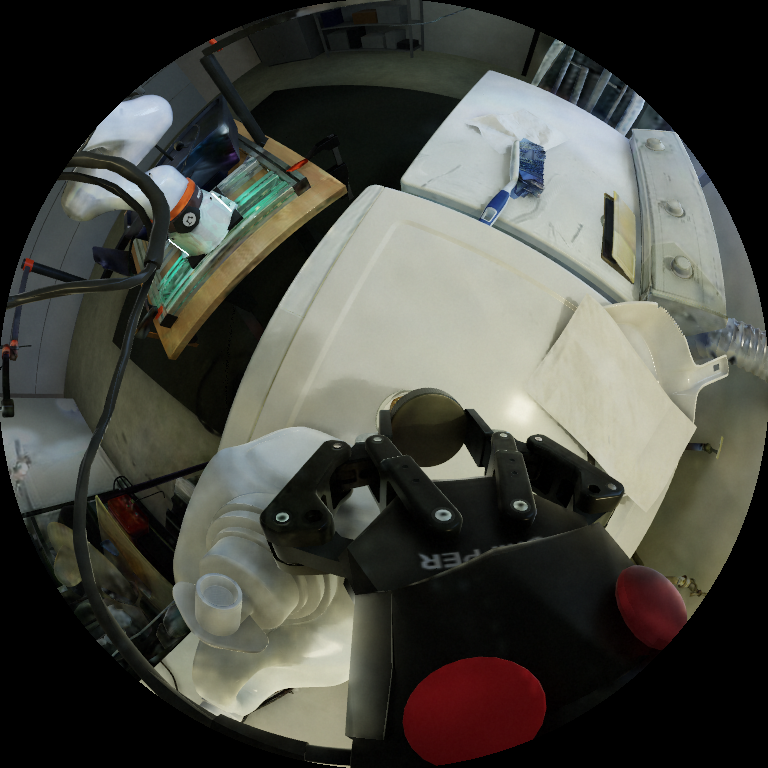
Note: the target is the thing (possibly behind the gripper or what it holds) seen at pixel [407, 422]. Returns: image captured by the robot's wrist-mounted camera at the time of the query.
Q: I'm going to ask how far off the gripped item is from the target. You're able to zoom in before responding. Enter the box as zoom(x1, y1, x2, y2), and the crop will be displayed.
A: zoom(310, 340, 490, 520)
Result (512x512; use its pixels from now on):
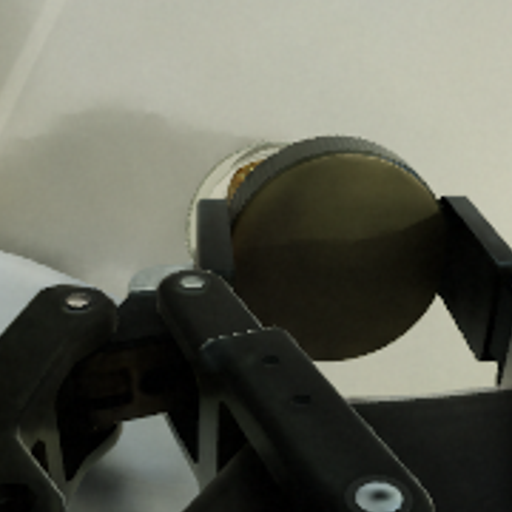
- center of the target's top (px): (275, 233)
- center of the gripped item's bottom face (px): (329, 241)
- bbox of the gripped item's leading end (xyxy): [218, 134, 433, 337]
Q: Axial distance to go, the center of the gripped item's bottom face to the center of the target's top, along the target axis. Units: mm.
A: Can't tell exactly when looking along the axis: roughly 9 to 28 mm. A look from the side would settle it.
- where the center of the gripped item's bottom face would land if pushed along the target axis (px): (326, 234)
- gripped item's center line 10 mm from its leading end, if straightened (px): (331, 247)
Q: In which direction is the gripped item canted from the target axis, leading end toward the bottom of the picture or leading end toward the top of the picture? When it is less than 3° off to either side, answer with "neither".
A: up
